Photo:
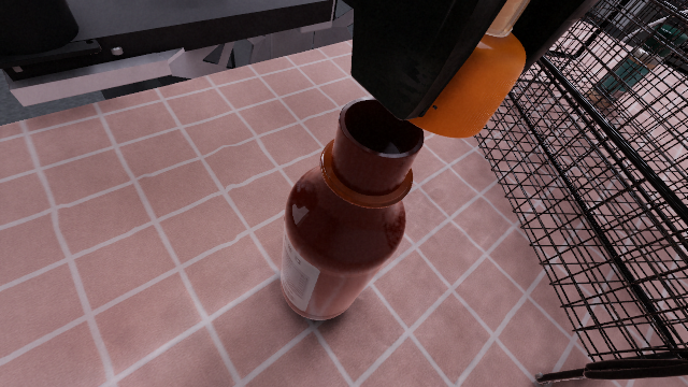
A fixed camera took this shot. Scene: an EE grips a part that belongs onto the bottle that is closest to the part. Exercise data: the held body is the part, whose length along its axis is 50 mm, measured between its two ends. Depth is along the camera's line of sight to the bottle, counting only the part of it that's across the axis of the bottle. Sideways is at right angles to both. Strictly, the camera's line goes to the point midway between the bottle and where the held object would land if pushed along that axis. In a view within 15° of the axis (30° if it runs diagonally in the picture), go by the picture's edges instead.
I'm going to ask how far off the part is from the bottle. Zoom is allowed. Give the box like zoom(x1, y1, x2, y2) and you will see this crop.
zoom(280, 0, 530, 250)
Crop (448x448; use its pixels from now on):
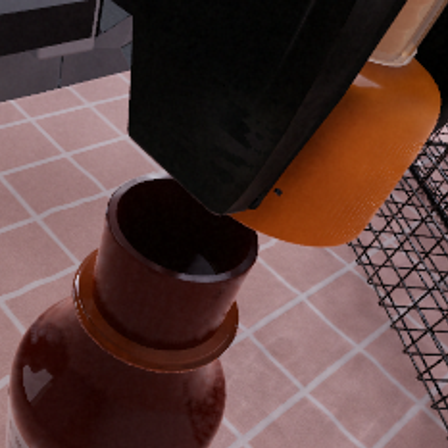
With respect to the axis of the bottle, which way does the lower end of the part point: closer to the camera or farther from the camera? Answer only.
Closer
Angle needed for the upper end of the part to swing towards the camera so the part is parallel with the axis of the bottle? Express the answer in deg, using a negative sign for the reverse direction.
4
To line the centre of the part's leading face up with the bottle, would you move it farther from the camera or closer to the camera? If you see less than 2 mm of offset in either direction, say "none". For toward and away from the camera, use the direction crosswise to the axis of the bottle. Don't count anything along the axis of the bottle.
Closer
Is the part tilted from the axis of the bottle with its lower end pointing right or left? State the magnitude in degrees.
3° left
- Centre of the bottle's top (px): (184, 223)
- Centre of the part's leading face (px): (271, 179)
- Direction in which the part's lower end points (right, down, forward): [-0.27, 0.59, 0.76]
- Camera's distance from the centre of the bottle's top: 8.3 cm
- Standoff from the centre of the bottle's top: 0.0054 m
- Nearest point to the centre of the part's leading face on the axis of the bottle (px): (195, 195)
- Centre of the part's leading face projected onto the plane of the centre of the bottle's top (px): (257, 205)
